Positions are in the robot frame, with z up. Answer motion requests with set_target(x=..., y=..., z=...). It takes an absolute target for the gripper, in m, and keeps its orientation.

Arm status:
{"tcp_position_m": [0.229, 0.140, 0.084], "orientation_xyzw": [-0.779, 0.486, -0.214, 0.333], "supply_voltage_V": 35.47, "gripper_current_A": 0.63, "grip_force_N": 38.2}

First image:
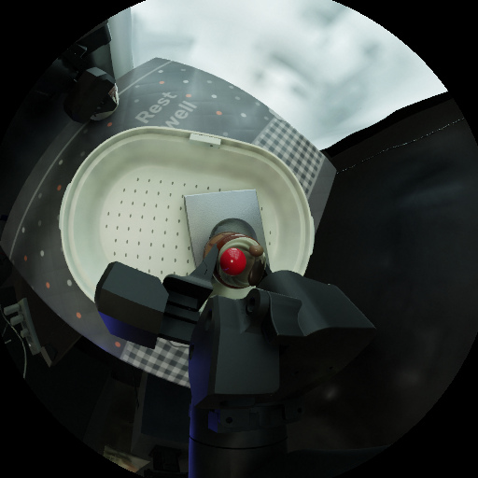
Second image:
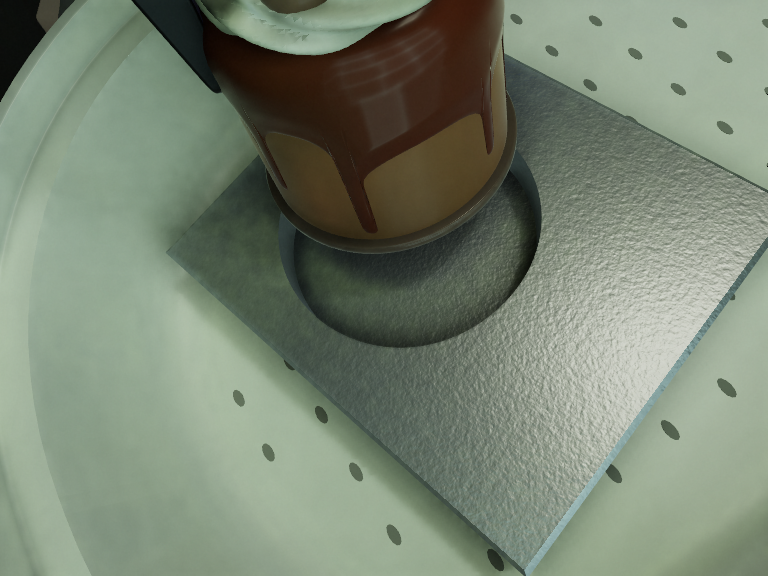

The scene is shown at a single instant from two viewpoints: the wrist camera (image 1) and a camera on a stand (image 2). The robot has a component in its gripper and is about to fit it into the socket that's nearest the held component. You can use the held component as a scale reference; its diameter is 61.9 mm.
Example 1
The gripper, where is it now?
[0.229, 0.140, 0.084]
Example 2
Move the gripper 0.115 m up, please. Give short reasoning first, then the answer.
Now at [0.229, 0.140, 0.084]
Move by [0.000, 0.000, 0.115]
x: 0.229 + 0.000 = 0.229
y: 0.140 + 0.000 = 0.140
z: 0.084 + 0.115 = 0.199
Answer: set_target(x=0.229, y=0.140, z=0.199)
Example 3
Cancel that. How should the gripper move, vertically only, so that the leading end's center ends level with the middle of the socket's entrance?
set_target(x=0.229, y=0.140, z=0.080)
